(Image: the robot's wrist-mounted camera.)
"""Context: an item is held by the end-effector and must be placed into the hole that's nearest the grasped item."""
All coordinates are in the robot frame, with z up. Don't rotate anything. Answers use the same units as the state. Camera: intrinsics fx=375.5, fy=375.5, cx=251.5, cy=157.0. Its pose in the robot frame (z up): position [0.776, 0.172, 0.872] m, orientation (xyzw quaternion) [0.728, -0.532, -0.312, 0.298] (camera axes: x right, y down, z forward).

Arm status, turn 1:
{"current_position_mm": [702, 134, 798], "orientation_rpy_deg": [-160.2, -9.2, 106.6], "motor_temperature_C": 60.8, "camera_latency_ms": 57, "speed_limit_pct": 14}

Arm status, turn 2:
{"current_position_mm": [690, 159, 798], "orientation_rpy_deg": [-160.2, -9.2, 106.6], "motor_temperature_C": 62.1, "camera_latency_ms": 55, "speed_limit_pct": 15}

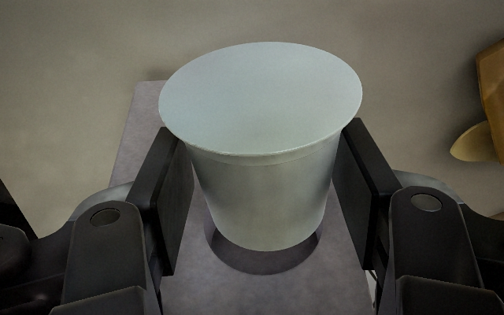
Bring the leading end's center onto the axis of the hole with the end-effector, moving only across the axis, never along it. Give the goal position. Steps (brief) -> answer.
Now at [690, 159, 798]
Move by [-1, 2, 0]
x: 690 - 1 = 689
y: 159 + 2 = 161
z: 798 + 0 = 798
Answer: [689, 161, 798]
